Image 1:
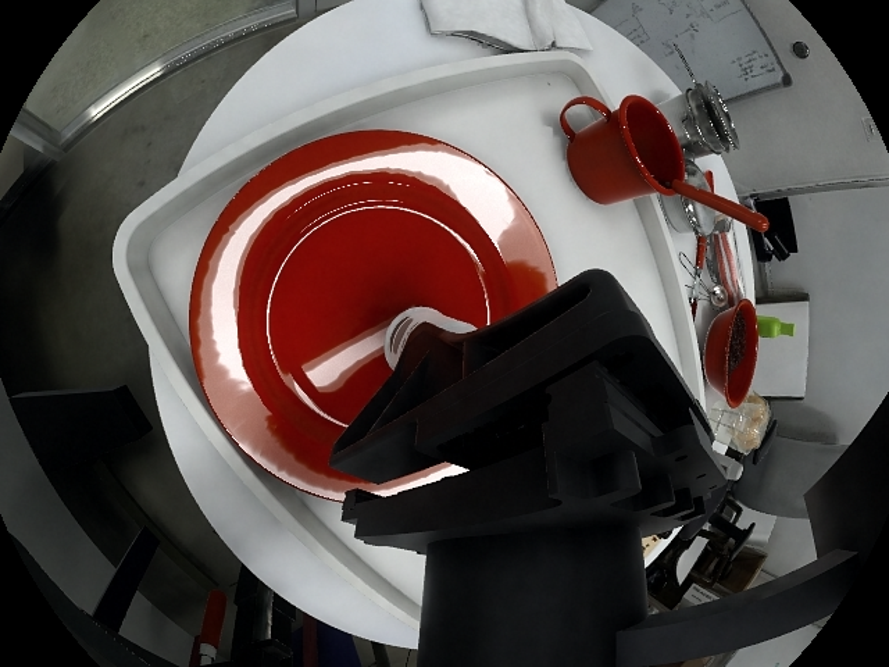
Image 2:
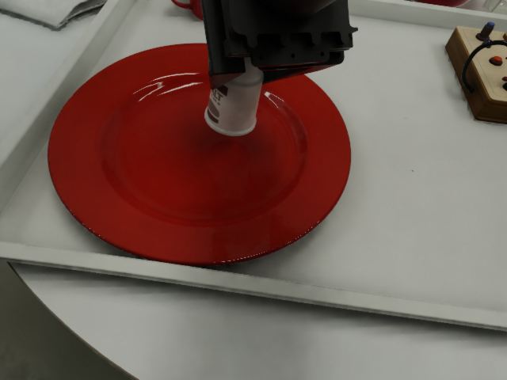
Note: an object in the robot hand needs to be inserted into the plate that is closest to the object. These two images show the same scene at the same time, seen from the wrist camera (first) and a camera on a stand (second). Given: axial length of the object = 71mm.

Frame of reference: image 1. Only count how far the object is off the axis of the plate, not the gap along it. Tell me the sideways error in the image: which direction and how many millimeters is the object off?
Right, 20 mm

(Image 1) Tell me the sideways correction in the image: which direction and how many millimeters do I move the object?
Left, 20 mm

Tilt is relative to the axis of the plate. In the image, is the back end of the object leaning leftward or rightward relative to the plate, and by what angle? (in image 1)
Rightward, 5.5°

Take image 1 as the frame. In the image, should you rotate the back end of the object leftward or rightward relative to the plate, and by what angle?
Leftward, 5.5°

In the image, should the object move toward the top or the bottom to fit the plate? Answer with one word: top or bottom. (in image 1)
top

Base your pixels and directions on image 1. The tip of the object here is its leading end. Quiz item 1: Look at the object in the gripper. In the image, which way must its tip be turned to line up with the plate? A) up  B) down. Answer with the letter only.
B

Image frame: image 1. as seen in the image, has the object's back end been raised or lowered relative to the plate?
it's been lowered.
